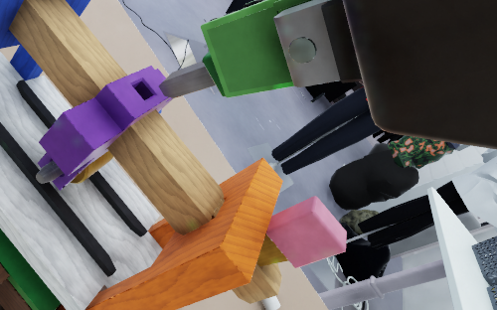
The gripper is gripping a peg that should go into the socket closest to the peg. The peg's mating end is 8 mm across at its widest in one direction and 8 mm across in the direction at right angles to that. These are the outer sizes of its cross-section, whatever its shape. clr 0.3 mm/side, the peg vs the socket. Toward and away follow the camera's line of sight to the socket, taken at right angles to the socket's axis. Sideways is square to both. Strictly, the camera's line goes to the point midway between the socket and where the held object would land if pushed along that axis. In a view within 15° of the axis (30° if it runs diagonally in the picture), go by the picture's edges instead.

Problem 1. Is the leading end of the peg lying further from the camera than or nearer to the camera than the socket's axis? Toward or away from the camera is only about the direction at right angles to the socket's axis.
Nearer
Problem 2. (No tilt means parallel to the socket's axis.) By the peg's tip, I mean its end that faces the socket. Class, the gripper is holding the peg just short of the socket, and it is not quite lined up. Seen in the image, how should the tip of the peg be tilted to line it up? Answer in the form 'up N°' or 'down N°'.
down 17°
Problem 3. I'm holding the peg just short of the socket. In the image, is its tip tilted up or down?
Up
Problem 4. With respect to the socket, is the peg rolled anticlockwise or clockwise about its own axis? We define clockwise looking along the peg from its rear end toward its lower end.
Anticlockwise
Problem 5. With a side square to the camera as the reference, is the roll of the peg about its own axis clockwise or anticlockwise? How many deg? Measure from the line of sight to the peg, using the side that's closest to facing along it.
Anticlockwise, 19°
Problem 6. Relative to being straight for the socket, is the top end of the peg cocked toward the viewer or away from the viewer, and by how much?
Toward the viewer, 14°
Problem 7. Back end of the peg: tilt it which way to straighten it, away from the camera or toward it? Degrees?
Away from the camera, 14°
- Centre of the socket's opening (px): (144, 89)
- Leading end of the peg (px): (164, 88)
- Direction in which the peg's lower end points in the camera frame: [-0.73, 0.19, 0.66]
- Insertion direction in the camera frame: [-0.64, 0.55, 0.54]
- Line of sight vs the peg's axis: 47°
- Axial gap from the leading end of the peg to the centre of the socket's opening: 11.7 mm
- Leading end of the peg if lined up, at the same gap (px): (160, 73)
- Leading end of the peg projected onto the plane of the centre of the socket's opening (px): (147, 104)
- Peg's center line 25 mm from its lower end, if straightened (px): (206, 48)
